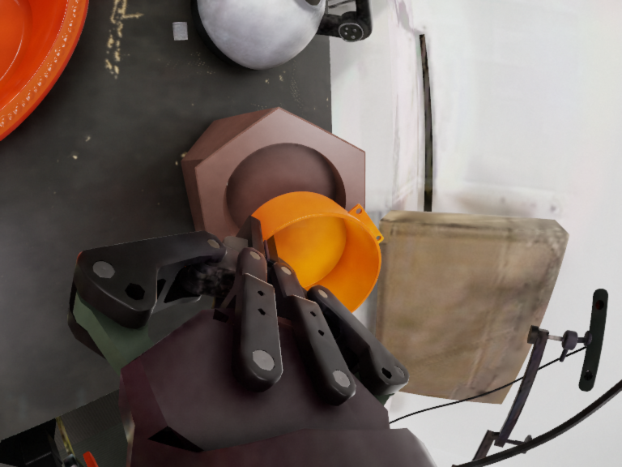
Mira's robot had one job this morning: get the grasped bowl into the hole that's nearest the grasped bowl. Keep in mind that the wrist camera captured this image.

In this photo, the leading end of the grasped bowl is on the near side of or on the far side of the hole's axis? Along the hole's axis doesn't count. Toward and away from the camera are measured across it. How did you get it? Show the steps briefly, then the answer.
Leading end at [294, 245], hole at [285, 205]
Gap along the axis ≈ 13.6 mm
Pushed straight in, it lands at [292, 236]
Its miss has a component of 31.6 px to the far side
Scale that way ≈ 1.32 px/mm
Offset = 31.6 / 1.32 = 23.9 mm
=> far side

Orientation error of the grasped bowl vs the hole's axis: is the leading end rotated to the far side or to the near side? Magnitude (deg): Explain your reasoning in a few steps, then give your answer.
If it were straight, the grasped bowl would be seen about 27° from end-on
It's seen about 34° from end-on
Its tail end leans 34 - 27 = 7° to the far side, so its leading end points to the near side
=> near side, 7°

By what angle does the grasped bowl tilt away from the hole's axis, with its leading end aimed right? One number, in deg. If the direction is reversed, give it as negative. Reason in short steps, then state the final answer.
Leading end at [294, 245]
30 mm back along its center line: [307, 269]
If it were straight, that would be at [301, 266]
The difference has a component of 5.0 px right
At about 1.68 px/mm, that's 5.0 / 1.68 = 3.0 mm
Its tail end leans asin(3.0 / 30) = 6° that way, so its leading end points left
=> -6

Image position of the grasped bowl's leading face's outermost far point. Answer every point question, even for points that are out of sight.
[307, 285]

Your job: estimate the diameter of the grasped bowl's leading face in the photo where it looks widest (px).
111 px

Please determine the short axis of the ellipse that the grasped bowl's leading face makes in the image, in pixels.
93 px

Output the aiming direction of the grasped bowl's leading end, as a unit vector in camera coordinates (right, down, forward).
[-0.31, -0.46, 0.83]

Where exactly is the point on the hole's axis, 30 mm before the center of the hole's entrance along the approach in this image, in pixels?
[290, 221]

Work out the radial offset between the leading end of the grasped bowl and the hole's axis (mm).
24.2 mm
